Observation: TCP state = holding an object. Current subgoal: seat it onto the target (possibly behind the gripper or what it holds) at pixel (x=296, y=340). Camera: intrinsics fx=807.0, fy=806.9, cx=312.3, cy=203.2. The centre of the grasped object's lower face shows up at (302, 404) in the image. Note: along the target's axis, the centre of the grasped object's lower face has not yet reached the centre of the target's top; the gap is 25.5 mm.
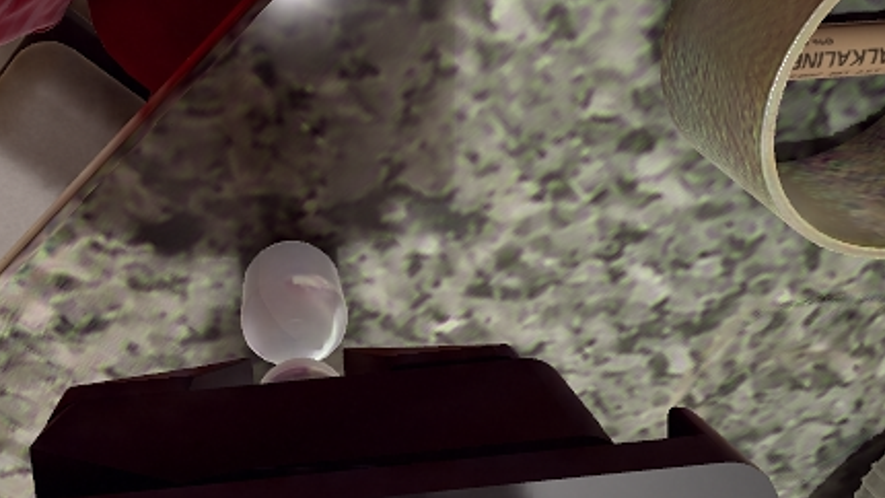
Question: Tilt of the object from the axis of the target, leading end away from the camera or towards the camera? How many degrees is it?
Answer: Away, 29°
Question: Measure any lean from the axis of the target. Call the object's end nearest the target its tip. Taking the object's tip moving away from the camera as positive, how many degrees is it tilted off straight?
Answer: 29°
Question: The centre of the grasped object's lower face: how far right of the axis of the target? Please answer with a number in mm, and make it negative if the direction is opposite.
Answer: 0
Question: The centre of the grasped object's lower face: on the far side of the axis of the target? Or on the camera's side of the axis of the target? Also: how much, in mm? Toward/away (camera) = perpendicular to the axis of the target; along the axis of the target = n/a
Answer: 0 mm
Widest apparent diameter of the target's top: 63 px
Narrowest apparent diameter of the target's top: 51 px
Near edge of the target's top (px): (293, 314)
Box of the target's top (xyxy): [264, 314, 327, 365]
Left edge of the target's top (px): (264, 343)
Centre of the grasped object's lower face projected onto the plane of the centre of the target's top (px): (296, 339)
